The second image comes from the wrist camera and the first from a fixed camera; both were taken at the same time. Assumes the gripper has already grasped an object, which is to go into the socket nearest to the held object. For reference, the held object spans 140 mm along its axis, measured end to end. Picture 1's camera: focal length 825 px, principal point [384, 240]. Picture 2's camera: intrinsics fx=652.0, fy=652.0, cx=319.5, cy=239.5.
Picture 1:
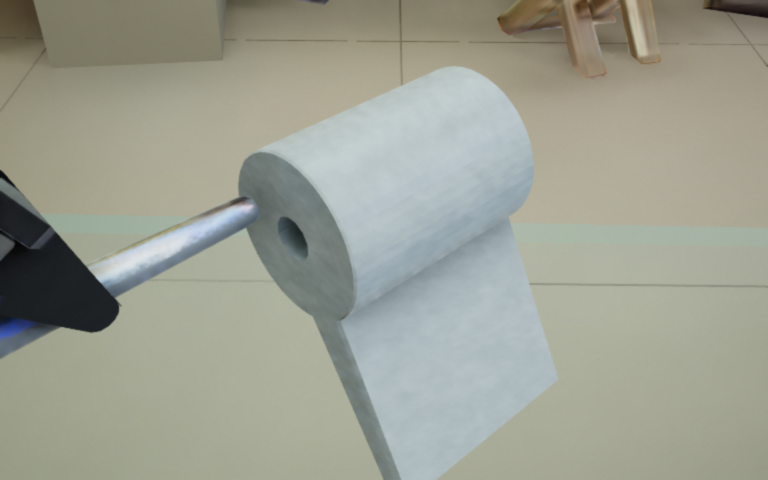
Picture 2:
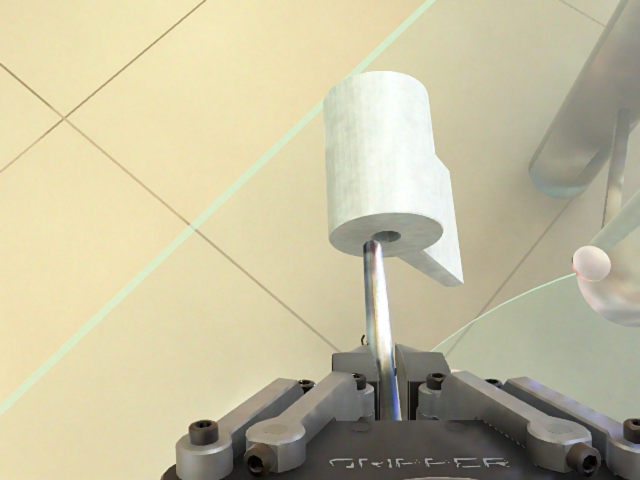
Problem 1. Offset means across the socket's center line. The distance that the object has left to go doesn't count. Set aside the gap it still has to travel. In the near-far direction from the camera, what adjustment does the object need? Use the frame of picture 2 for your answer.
Move it farther from the camera.
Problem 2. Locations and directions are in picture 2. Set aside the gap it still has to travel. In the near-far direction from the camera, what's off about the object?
It's too near the camera.
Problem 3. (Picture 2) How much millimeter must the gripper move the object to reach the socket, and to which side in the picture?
6 mm to the right
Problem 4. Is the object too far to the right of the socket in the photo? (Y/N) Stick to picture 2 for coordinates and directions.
N
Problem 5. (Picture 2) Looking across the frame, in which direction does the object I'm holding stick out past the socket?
To the left.
